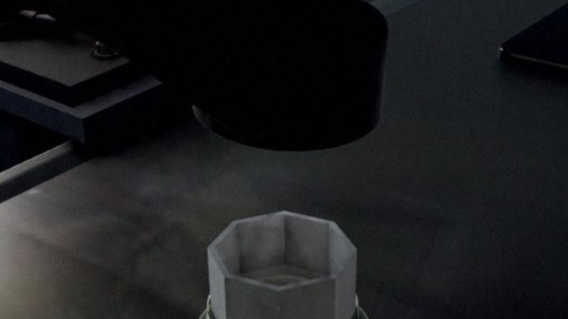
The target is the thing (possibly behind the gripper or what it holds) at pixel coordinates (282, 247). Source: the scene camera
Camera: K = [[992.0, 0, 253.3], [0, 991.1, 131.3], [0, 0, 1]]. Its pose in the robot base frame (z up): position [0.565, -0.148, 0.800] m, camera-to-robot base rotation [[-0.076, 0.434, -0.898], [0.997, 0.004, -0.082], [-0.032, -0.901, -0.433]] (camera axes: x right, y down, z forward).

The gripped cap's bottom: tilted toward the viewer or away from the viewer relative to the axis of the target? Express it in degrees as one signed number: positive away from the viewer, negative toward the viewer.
1.6
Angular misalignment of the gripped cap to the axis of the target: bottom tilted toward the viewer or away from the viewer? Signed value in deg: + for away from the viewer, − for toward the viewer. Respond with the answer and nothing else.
1.6
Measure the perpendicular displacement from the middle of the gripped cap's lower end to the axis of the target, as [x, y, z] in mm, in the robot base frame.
[-1.3, -1.7, 0.0]
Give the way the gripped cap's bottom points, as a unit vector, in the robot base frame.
[-0.02, -0.06, -1.00]
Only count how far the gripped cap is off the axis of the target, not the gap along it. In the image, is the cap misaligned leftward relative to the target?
No
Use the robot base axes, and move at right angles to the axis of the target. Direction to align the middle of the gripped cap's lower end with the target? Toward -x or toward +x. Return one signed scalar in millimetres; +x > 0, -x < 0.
-1.3
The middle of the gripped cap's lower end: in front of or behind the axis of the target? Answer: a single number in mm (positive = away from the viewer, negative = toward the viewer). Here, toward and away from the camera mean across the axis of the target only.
-1.4
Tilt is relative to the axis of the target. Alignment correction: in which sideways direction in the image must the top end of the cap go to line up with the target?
Left
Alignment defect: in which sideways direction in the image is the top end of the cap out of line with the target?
Right
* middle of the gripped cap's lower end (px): (287, 107)
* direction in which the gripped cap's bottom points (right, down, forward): [-0.03, 0.89, 0.46]
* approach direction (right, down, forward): [0.03, 0.90, 0.43]
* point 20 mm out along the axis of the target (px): (280, 163)
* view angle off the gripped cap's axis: 64.1°
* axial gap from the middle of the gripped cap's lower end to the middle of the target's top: 33.0 mm
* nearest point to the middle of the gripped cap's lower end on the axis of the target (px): (278, 104)
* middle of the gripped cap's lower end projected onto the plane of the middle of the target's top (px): (289, 251)
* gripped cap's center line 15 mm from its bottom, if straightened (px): (285, 34)
